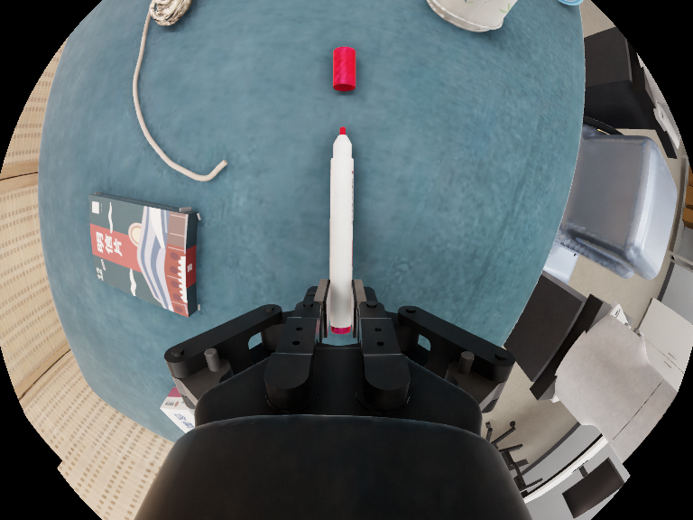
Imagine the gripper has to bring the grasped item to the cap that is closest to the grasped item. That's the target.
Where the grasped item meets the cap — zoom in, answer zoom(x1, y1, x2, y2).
zoom(280, 50, 390, 160)
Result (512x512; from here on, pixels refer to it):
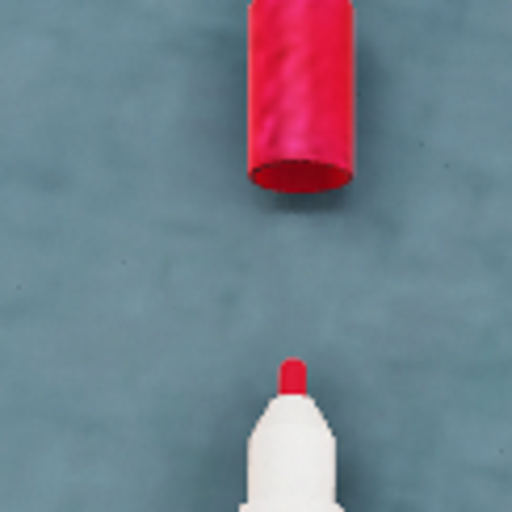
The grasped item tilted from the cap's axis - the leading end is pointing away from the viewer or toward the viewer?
Away
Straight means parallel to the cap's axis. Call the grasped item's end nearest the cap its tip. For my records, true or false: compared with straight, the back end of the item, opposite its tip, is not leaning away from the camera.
True
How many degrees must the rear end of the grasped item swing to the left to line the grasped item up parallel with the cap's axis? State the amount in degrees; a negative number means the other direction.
-0.6
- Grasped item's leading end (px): [293, 360]
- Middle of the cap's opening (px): [300, 177]
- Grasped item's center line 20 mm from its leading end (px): [291, 485]
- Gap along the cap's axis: 30 mm
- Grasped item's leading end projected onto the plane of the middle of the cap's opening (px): [293, 173]
